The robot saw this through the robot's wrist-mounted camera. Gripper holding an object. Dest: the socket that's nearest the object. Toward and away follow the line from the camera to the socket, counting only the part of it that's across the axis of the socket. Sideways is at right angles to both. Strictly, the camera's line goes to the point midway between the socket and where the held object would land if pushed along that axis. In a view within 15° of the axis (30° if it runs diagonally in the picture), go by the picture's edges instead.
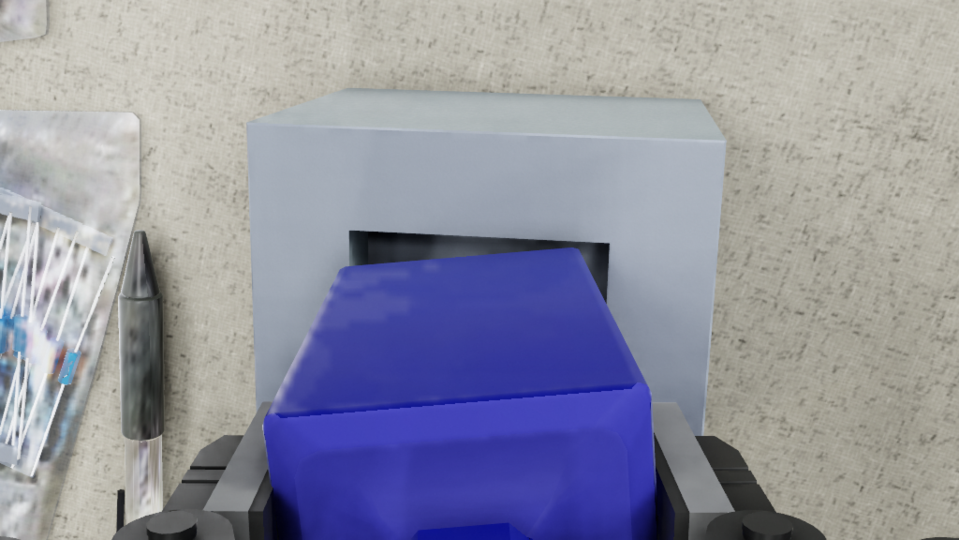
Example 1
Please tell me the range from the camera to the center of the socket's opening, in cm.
20.9 cm
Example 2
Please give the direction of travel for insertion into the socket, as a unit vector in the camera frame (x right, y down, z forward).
[0.13, -0.25, 0.96]
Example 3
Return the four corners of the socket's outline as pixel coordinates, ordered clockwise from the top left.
[347, 229], [610, 241], [598, 489], [350, 470]
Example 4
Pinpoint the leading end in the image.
[469, 371]
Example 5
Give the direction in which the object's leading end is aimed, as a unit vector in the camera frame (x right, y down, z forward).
[-0.01, -0.22, 0.98]
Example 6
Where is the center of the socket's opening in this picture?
[474, 361]
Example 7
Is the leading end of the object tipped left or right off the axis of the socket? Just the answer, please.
Left
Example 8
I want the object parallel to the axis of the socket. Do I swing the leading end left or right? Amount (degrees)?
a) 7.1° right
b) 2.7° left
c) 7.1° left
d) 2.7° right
a
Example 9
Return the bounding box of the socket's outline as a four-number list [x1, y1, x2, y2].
[347, 229, 610, 489]
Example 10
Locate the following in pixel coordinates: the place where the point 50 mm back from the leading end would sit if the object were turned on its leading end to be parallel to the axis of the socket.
[420, 489]
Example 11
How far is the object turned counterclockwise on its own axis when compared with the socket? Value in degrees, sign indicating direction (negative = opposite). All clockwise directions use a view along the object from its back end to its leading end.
5.9
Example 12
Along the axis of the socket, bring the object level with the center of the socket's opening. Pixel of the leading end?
[473, 360]
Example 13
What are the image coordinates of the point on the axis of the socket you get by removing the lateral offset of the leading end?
[470, 372]
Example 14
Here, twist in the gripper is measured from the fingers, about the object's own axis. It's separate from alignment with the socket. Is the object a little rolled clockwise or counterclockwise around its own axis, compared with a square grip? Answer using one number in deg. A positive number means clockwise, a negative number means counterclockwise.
-4.9
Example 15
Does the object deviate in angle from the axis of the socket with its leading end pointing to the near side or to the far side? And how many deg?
Far side, 4.5°
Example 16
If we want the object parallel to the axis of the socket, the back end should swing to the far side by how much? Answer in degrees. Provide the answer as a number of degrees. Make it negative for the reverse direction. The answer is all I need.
4.5
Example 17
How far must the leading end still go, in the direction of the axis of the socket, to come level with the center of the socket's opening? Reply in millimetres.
6 mm
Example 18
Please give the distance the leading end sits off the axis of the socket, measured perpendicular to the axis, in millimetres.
0 mm
